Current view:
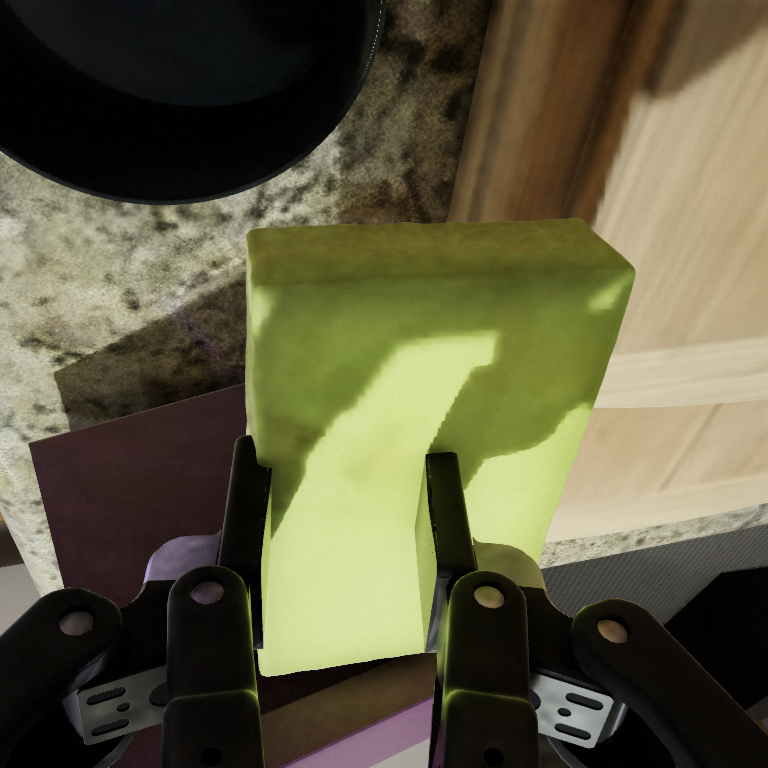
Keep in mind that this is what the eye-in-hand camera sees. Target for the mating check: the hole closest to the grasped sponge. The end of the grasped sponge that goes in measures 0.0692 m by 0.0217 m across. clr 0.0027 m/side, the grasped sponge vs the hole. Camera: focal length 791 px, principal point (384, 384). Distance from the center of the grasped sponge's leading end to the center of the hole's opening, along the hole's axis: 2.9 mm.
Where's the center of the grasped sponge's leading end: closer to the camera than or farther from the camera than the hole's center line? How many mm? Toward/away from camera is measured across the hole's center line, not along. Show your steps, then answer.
Leading end at (385, 625), hole at (306, 642)
Gap along the axis ≈ 2.9 mm
Pushed straight in, it lands at (384, 630)
Its miss has a component of 25.1 px farther from the camera
Scale that way ≈ 3.6 px/mm
Offset = 25.1 / 3.6 = 7.0 mm
=> 7.0 mm farther
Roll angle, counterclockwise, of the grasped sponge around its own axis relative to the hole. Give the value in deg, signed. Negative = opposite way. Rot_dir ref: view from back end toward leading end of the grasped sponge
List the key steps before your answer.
Across its leading end, its midline runs from (259, 647) to (502, 606)
Matched to the hole, that would run from (266, 672) to (490, 584)
So it's rolled about 13° clockwise
=> -13
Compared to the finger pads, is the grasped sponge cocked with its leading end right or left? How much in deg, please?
0°
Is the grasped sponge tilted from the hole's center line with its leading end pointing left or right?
Right
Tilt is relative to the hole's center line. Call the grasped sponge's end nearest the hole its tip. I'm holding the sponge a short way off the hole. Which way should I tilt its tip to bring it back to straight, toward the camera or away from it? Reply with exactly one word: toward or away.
away
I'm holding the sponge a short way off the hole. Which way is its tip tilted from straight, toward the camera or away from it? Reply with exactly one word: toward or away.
toward
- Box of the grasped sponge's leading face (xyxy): [253, 576, 515, 684]
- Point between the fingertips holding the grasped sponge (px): (345, 472)
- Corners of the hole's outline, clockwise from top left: (152, 651), (407, 551), (452, 633), (183, 752)
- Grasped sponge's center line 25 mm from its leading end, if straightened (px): (396, 582)
